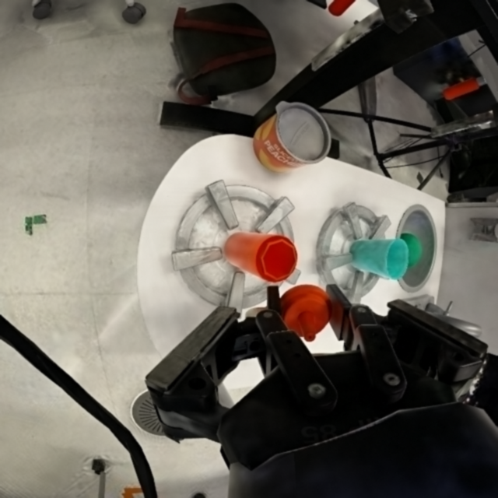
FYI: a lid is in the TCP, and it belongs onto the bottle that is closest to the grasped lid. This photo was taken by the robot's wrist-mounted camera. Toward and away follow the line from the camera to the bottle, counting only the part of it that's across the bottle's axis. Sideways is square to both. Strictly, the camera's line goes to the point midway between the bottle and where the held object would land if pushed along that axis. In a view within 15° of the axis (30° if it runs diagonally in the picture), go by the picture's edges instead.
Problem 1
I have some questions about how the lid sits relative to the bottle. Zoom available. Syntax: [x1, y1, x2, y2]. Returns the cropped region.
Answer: [190, 210, 360, 380]
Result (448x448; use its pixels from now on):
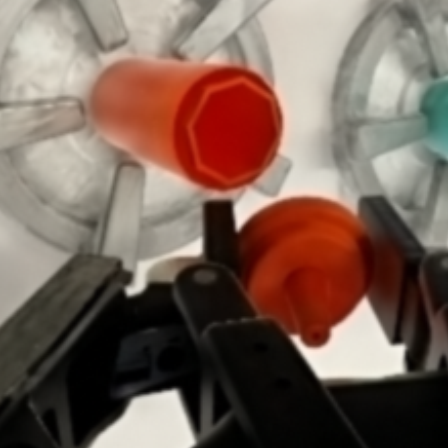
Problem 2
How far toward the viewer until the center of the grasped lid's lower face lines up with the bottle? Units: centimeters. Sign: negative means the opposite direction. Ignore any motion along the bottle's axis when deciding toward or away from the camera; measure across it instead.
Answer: 1.2
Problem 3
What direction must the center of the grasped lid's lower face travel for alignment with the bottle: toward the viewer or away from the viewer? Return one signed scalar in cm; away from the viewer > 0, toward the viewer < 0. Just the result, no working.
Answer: -1.2
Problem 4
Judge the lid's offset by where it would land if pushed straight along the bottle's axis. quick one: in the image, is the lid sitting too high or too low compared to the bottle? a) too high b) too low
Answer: b
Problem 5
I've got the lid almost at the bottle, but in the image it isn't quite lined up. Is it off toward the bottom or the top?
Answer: bottom
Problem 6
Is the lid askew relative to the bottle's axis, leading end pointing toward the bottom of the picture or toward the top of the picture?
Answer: up
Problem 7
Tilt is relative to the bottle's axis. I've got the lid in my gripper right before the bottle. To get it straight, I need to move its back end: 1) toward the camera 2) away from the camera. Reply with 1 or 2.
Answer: 2
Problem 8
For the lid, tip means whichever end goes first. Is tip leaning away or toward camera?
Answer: away
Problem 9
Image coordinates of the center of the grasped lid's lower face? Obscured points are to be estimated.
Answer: (300, 261)
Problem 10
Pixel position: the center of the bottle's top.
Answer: (236, 131)
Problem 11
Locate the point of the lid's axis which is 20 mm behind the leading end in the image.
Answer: (313, 305)
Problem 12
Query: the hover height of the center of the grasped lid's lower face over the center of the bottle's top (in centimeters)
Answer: 3.0
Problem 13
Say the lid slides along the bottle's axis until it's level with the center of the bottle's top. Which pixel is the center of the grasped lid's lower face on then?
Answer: (239, 231)
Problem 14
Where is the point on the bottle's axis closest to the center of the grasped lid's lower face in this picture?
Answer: (299, 146)
